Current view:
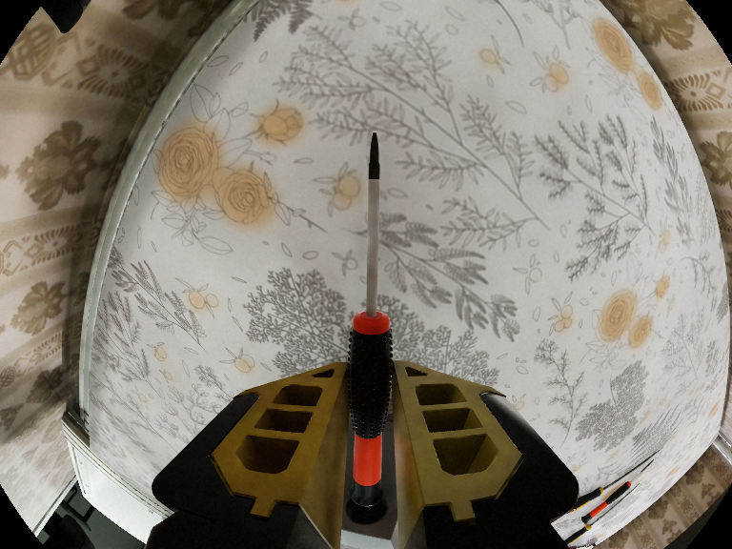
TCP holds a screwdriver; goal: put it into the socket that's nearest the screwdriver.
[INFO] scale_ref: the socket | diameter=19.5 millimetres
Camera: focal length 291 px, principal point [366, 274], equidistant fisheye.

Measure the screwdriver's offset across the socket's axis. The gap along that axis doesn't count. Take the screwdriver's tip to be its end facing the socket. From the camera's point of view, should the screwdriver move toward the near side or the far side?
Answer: Toward the near side.

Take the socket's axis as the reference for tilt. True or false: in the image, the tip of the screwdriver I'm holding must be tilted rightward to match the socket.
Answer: True

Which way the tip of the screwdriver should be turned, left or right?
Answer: It should be turned to the right.

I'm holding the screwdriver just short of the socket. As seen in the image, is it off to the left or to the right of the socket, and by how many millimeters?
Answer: To the right, 2.4 mm

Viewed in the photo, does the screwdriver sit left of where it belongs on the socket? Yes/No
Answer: No

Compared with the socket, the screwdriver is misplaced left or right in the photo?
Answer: Right
